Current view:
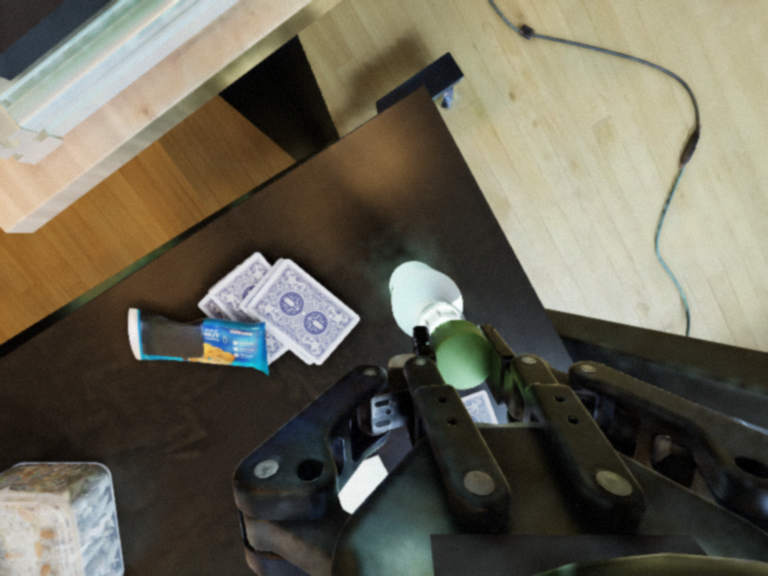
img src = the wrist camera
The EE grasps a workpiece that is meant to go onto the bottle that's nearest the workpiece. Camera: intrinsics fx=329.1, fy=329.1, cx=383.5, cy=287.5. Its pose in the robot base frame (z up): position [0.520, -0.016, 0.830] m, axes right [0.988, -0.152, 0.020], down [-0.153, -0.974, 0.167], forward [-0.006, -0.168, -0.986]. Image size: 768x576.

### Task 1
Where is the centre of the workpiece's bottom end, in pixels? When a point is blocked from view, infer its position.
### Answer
(455, 346)
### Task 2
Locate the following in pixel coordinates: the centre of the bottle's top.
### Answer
(447, 335)
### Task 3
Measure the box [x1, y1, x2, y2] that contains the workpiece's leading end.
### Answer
[426, 319, 484, 372]
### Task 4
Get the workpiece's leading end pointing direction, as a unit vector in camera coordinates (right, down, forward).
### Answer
[0.02, -0.25, 0.97]
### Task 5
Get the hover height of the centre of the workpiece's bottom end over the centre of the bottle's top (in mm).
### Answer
5.5 mm
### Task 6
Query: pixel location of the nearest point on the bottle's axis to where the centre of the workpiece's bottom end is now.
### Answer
(450, 339)
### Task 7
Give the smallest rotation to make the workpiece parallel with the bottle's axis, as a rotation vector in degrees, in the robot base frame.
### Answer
[-4, 3, 0]
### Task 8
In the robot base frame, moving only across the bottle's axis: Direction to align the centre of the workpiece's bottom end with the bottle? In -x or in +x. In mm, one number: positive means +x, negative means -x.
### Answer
-2.1
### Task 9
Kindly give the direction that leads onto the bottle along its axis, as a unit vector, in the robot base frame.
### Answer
[0.00, 0.00, -1.00]
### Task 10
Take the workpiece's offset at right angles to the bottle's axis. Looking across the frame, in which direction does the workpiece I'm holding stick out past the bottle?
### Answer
To the right.
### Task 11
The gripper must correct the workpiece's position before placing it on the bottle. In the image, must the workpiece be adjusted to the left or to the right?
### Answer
To the left
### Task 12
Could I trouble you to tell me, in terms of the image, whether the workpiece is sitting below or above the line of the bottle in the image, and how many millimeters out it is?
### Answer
Below, 3.6 mm
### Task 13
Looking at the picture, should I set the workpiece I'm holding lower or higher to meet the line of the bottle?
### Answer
higher
